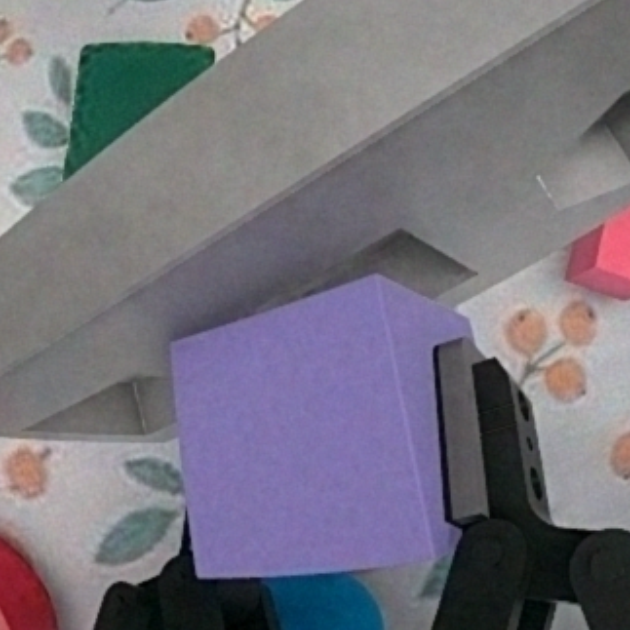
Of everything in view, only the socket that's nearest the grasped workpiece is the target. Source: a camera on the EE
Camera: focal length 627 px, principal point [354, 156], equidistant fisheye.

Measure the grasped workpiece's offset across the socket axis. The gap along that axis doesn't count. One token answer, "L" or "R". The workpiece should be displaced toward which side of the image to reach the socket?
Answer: R
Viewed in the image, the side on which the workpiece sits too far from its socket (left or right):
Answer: Left
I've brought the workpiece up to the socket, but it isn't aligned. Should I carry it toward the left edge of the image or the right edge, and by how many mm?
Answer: The right edge, 7 mm
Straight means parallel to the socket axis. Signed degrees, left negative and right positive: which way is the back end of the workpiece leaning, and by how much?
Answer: -9.7°
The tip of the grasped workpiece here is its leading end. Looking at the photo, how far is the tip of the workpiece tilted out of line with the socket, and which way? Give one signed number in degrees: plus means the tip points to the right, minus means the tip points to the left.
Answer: 9.7°
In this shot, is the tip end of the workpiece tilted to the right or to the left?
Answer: It's tilted to the right.
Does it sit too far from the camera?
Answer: No.
